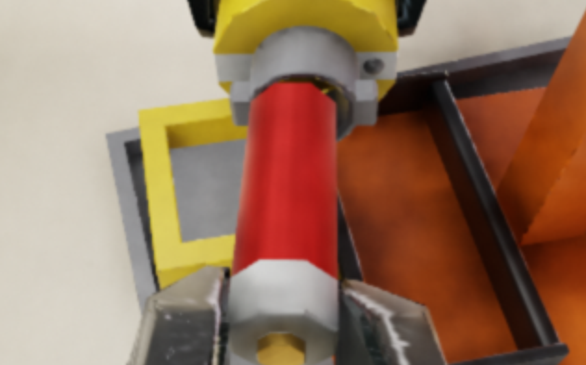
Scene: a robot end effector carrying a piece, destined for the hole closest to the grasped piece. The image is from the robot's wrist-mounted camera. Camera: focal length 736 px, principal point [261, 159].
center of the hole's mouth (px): [303, 113]
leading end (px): [293, 112]
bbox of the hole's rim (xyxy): [256, 79, 350, 144]
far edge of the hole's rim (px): [301, 144]
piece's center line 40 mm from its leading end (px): [283, 317]
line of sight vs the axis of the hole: 46.4°
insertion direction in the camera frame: [0.07, -0.77, 0.64]
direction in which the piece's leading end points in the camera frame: [0.06, -0.71, 0.70]
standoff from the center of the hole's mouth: 4.6 mm
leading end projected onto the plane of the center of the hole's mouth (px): [294, 92]

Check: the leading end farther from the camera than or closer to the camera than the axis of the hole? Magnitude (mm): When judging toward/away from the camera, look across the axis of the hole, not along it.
closer, 5.0 mm

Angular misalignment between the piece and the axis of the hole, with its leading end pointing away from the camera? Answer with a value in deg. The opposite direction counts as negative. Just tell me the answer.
4.7

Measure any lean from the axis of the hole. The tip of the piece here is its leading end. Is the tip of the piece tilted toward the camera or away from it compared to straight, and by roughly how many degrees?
Away from the camera, 4.7°

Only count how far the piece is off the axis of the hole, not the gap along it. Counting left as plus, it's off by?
1.7 mm

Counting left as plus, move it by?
-1.7 mm
